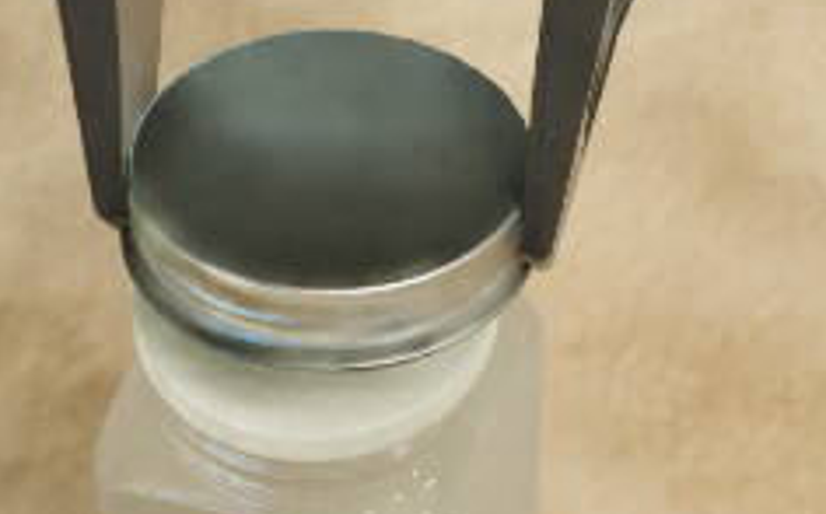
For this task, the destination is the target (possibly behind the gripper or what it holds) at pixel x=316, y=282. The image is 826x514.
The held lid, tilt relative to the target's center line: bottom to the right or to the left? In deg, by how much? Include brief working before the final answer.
Bottom at (332, 227)
10 mm back along its center line: (332, 155)
If it were straight, that would be at (329, 170)
The difference has a component of 4.0 px to the right
At about 9.81 px/mm, that's 4.0 / 9.81 = 0.4 mm
Its rear end leans asin(0.4 / 10) = 2° that way, so its bottom points to the left
Answer: 2° left
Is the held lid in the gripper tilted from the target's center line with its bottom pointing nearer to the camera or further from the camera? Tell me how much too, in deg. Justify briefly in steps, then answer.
If it were straight, the held lid would be seen about 36° from end-on
It's seen about 48° from end-on
Its rear end leans 48 - 36 = 12° further from the camera, so its bottom points nearer to the camera
Answer: 12° nearer
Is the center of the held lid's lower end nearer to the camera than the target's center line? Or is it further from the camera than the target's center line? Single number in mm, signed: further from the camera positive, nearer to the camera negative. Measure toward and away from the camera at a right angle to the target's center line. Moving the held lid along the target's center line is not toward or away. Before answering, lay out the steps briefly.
Bottom at (332, 227), target at (316, 282)
Gap along the axis ≈ 4.7 mm
Pushed straight on, it lands at (333, 254)
Its miss has a component of 27.7 px further from the camera
Scale that way ≈ 7.73 px/mm
Offset = 27.7 / 7.73 = 3.6 mm
Answer: 3.6
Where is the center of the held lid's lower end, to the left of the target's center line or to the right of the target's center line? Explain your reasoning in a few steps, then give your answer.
Bottom at (332, 227), target at (316, 282)
Gap along the axis ≈ 4.7 mm
Pushed straight on, it lands at (333, 254)
Its miss has a component of 18.6 px to the right
Scale that way ≈ 9.53 px/mm
Offset = 18.6 / 9.53 = 2.0 mm
Answer: Right
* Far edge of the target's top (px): (308, 137)
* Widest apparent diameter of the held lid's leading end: 420 px
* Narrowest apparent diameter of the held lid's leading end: 281 px
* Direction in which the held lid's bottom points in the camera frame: [-0.08, 0.79, 0.61]
